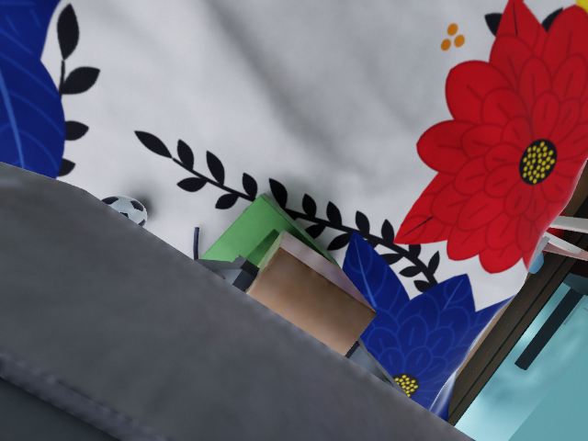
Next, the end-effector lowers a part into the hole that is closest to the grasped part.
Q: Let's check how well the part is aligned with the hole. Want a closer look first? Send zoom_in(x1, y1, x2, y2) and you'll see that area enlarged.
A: zoom_in(140, 110, 400, 370)
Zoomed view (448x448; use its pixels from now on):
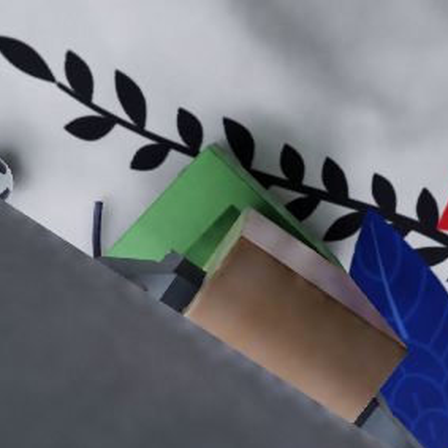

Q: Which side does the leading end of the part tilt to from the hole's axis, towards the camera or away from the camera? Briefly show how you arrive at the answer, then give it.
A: If it were straight, the part would be seen about 29° from end-on
It's seen about 24° from end-on
Its back end leans 29 - 24 = 5° towards the camera, so its leading end points away from the camera
So: Away

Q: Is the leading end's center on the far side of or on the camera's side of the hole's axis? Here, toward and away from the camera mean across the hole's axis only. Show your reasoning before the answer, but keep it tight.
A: Leading end at [262, 290], hole at [234, 291]
Gap along the axis ≈ 7.0 mm
Pushed straight in, it lands at [262, 283]
Its miss has a component of 7.6 px towards the camera
Scale that way ≈ 1.86 px/mm
Offset = 7.6 / 1.86 = 4.1 mm
So: Camera's side

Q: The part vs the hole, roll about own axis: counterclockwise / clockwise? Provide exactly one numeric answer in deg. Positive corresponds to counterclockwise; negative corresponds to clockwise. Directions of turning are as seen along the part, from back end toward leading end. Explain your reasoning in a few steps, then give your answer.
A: Across its leading end, its midline runs from [211, 255] to [312, 324]
Matched to the hole, that would run from [217, 248] to [306, 331]
So it's rolled about 9° counterclockwise
So: 9
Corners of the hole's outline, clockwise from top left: [231, 203], [323, 287], [236, 369], [142, 294]
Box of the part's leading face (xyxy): [175, 204, 349, 372]
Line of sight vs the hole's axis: 29°
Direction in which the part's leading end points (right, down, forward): [-0.03, -0.10, 1.00]
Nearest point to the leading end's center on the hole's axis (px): [233, 298]
